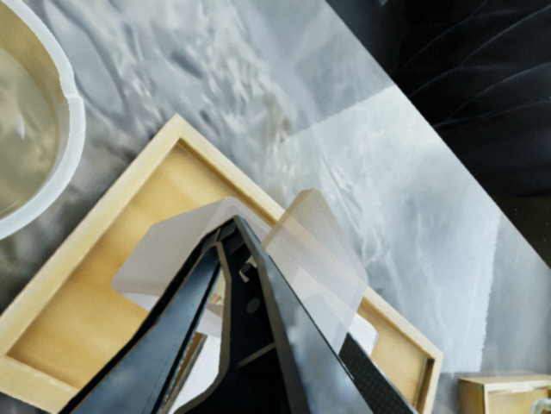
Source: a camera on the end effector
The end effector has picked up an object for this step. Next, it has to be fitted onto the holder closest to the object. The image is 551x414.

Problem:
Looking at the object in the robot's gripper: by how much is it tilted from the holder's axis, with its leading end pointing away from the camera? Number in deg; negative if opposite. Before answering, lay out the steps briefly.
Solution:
Leading end at [309, 280]
10 mm back along its center line: [339, 280]
If it were straight, that would be at [334, 280]
The difference has a component of 5.0 px away from the camera
At about 2.75 px/mm, that's 5.0 / 2.75 = 1.8 mm
Its back end leans asin(1.8 / 10) = 10° that way, so its leading end points toward the camera
=> -10
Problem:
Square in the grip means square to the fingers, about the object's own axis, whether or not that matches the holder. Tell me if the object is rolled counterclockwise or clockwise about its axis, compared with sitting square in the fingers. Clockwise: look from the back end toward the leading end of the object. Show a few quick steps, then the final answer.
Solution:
Across its leading end, its midline runs from [275, 339] to [335, 234]
Square in the fingers, that would run from [284, 348] to [328, 225]
So it's rolled about 12° clockwise
=> Clockwise
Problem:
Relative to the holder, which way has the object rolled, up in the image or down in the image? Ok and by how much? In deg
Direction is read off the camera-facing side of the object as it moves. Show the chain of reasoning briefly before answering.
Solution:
Across its leading end, its midline runs from [275, 339] to [335, 234]
Matched to the holder, that would run from [284, 348] to [328, 225]
So it's rolled about 12° up in the image
=> Up, 12°
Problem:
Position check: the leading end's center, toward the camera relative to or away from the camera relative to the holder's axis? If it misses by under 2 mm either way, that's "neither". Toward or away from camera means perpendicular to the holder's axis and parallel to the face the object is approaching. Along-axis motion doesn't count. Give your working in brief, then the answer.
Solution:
Leading end at [309, 280], holder at [244, 271]
Gap along the axis ≈ 28.9 mm
Pushed straight on, it lands at [252, 279]
Its miss has a component of 8.9 px away from the camera
Scale that way ≈ 2.51 px/mm
Offset = 8.9 / 2.51 = 3.5 mm
=> Away
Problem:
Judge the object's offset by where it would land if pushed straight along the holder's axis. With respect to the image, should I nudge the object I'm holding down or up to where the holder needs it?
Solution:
up
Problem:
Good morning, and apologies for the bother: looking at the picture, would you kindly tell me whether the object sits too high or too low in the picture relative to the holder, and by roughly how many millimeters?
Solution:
Too low, by 2.7 mm
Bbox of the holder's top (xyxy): [162, 190, 305, 354]
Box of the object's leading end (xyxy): [231, 183, 360, 388]
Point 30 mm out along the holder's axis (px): [301, 270]
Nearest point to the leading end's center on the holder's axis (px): [299, 270]
